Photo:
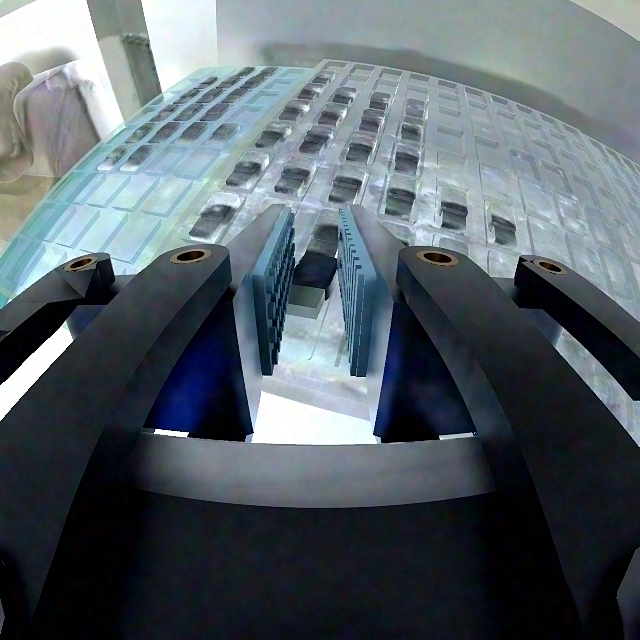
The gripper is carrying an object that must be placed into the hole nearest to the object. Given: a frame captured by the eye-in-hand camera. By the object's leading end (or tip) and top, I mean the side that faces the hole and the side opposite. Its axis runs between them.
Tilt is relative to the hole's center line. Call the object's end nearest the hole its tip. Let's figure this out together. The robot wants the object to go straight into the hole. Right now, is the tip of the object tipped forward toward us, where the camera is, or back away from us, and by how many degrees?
Forward toward us, 20 degrees.

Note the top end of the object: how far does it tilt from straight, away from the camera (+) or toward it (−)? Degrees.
20°

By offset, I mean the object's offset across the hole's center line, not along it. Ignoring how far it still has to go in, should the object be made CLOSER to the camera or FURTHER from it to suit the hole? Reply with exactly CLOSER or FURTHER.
CLOSER

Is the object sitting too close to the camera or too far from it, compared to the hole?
Too far

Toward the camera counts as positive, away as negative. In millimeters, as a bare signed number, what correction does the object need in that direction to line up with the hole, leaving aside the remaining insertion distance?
2.1

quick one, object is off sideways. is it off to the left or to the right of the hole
to the right

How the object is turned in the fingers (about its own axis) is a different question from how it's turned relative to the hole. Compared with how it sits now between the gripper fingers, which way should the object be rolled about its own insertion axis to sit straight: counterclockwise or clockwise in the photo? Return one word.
counterclockwise

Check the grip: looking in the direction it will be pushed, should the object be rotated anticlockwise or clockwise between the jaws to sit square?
It should be rotated anticlockwise between the jaws.
